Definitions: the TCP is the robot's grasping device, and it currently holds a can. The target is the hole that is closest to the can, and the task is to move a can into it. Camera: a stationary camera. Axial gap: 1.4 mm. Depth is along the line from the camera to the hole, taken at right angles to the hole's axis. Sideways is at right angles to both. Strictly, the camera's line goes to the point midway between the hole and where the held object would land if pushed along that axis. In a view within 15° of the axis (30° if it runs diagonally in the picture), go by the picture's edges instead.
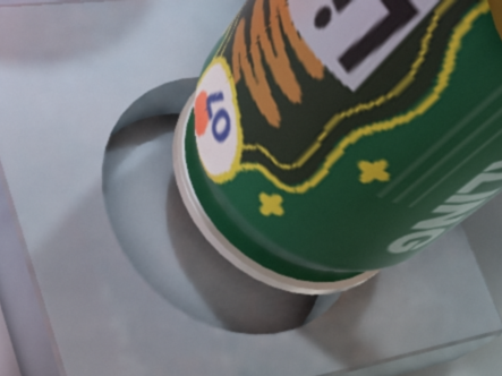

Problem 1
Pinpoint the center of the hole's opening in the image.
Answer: (236, 200)
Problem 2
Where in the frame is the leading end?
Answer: (291, 176)
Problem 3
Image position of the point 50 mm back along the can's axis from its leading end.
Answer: (422, 41)
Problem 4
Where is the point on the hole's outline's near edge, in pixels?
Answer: (149, 285)
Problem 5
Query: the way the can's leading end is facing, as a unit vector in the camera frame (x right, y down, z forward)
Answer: [-0.39, 0.39, 0.83]
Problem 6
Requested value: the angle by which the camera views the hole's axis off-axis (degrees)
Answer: 37°
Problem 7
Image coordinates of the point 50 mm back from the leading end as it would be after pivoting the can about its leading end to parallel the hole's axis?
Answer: (426, 45)
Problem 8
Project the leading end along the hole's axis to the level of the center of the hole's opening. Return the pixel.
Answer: (287, 180)
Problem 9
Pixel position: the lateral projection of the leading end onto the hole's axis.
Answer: (239, 197)
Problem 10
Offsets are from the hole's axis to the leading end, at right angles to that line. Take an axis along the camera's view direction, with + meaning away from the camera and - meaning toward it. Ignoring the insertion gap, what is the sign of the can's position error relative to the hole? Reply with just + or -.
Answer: +
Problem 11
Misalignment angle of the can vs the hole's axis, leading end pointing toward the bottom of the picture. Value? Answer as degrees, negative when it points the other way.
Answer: 1
